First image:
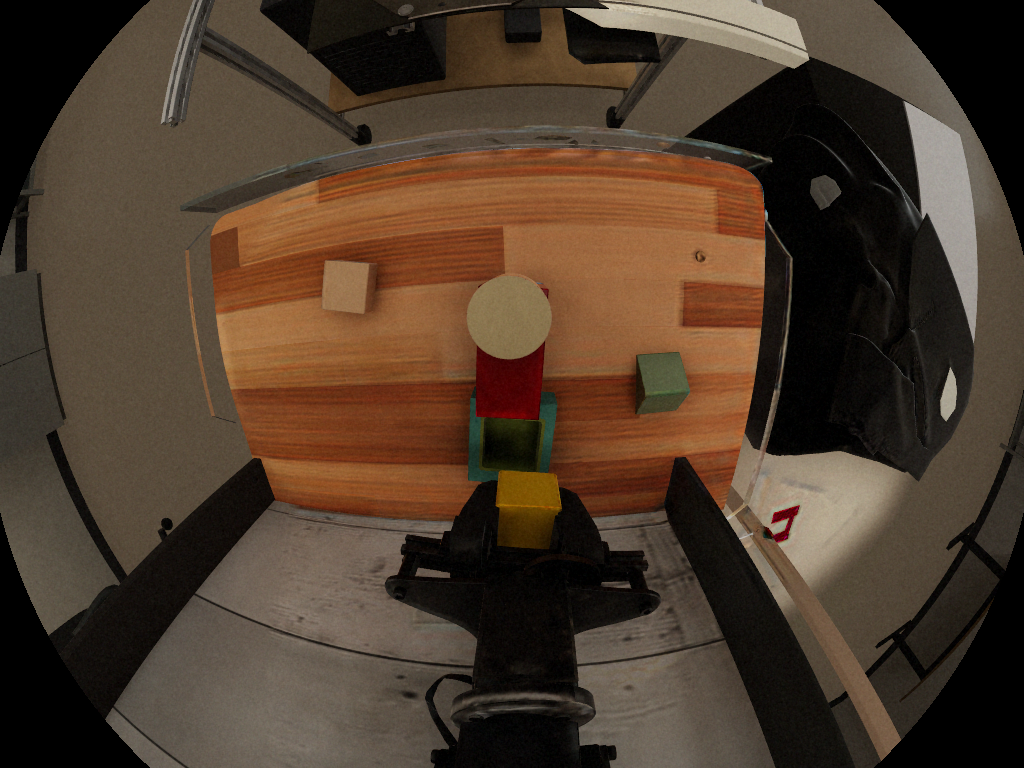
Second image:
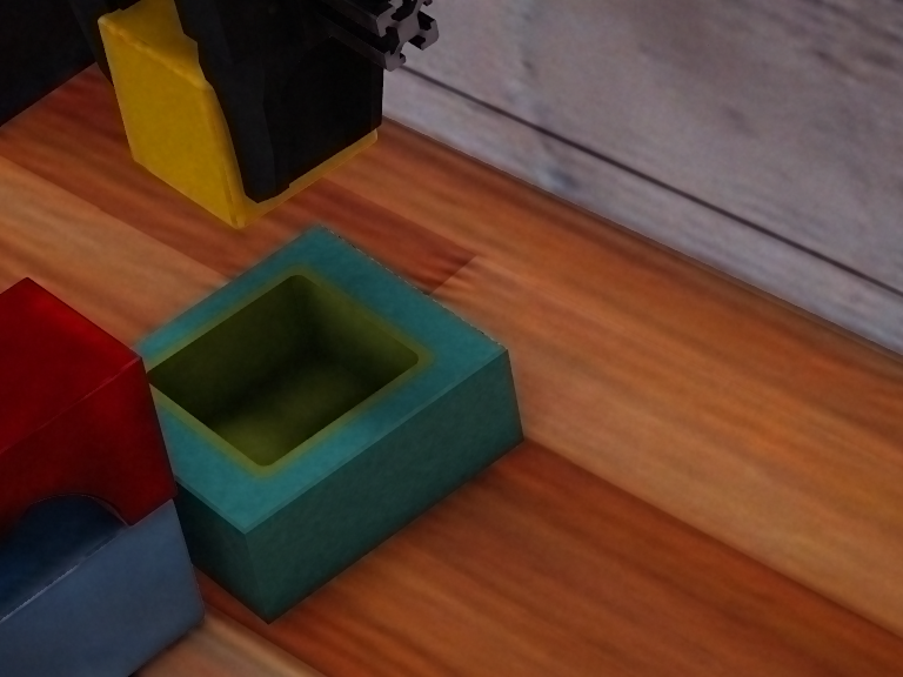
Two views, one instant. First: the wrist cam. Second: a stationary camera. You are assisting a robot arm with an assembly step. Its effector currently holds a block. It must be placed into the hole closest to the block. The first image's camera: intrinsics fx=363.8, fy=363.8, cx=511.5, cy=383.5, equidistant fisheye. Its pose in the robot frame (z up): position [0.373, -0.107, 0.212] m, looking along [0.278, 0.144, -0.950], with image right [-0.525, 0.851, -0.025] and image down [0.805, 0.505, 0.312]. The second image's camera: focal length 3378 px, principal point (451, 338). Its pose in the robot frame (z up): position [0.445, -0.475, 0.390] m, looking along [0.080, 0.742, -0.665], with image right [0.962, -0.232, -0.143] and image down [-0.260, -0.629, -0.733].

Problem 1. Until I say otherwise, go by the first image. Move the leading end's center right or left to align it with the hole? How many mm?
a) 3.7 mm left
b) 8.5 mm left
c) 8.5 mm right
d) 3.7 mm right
b
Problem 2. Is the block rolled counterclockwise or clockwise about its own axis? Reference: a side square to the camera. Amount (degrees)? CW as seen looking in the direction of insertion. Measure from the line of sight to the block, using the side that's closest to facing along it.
Clockwise, 5.8°
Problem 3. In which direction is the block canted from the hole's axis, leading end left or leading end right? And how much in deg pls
Left, 0.3°
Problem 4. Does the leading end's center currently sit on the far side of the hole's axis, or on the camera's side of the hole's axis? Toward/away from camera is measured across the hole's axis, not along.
Far side
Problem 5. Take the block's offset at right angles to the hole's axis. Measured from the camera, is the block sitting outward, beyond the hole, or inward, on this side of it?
Outward
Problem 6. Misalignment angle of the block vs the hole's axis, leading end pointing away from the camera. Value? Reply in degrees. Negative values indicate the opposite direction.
-0.6
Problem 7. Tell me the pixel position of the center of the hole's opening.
(511, 445)
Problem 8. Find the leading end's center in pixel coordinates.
(525, 494)
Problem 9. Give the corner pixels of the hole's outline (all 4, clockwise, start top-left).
(484, 417), (542, 421), (536, 471), (481, 467)
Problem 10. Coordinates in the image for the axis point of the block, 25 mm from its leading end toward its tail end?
(526, 526)
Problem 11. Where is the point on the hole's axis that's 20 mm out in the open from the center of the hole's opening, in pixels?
(510, 462)
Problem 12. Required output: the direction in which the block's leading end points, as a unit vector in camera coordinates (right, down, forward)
[0.02, -0.32, 0.95]
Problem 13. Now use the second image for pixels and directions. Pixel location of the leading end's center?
(255, 152)
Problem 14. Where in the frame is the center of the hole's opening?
(281, 367)
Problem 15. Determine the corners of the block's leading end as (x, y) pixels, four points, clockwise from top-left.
(129, 161), (270, 73), (383, 142), (240, 235)
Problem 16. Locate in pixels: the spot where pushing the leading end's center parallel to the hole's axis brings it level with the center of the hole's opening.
(293, 311)
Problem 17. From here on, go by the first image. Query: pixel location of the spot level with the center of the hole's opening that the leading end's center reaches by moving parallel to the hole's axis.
(525, 461)
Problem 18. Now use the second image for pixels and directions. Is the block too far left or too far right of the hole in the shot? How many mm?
Right, 4.1 mm
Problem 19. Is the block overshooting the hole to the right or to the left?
right
